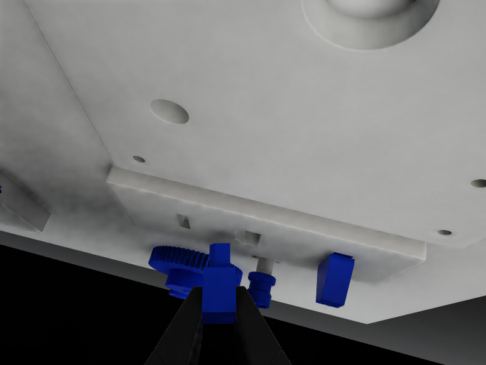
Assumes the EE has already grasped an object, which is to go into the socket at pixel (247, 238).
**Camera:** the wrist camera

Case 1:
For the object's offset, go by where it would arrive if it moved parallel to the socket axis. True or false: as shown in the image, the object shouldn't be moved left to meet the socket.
True
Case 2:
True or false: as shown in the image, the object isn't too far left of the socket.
False
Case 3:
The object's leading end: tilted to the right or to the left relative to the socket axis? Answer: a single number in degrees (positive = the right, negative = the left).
-14
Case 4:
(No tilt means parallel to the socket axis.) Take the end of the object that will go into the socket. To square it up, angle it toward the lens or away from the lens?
Toward the lens
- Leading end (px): (219, 250)
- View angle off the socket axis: 73 degrees
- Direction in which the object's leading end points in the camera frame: [-0.02, -0.86, 0.51]
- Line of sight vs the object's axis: 70 degrees
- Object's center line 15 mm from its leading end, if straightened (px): (209, 287)
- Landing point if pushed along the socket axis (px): (224, 232)
